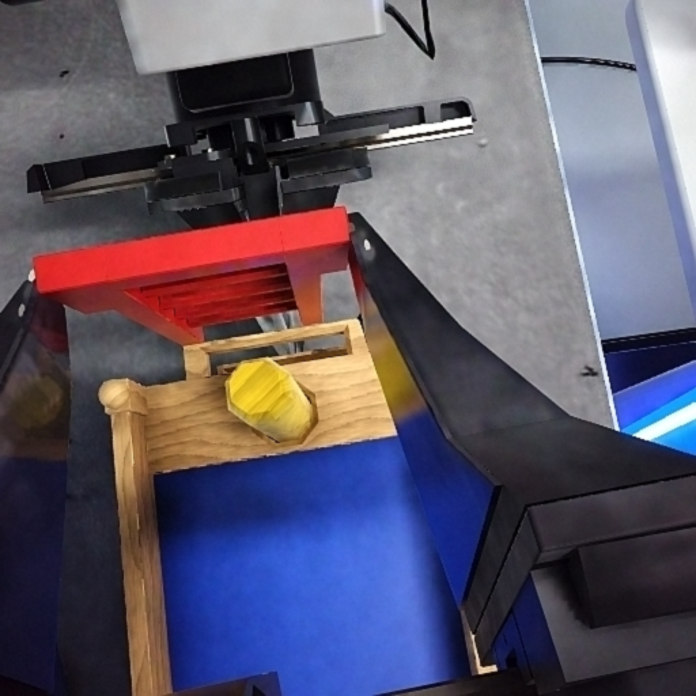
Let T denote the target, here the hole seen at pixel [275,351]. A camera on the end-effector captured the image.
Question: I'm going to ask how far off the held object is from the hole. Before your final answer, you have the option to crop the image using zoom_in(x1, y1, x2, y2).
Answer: zoom_in(40, 80, 440, 480)
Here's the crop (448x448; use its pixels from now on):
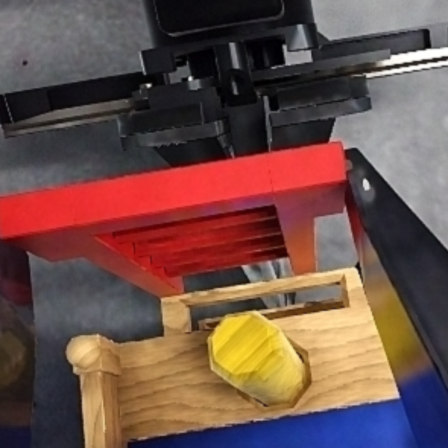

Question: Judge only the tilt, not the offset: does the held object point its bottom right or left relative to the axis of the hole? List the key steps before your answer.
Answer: Bottom at [239, 275]
50 mm back along its center line: [215, 245]
If it were straight, that would be at [202, 222]
The difference has a component of 13.7 px right
At about 4.27 px/mm, that's 13.7 / 4.27 = 3.2 mm
Its upper end leans asin(3.2 / 50) = 4° that way, so its bottom points left
Answer: left

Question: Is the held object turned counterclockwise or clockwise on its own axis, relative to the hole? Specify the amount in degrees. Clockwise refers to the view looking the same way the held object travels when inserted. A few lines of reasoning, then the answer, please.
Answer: Across its bottom, its midline runs from [166, 288] to [311, 263]
Matched to the hole, that would run from [165, 286] to [311, 264]
So it's rolled about 1° counterclockwise
Answer: counterclockwise, 1 deg

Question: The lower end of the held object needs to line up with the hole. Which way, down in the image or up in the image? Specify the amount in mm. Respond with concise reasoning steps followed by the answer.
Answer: Bottom at [239, 275], hole at [263, 303]
Gap along the axis ≈ 3.7 mm
Pushed straight in, it lands at [241, 278]
Its miss has a component of 25.6 px up in the image
Scale that way ≈ 3.24 px/mm
Offset = 25.6 / 3.24 = 7.9 mm
Answer: down, 7.9 mm
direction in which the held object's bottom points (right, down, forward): [-0.03, 0.11, 0.99]
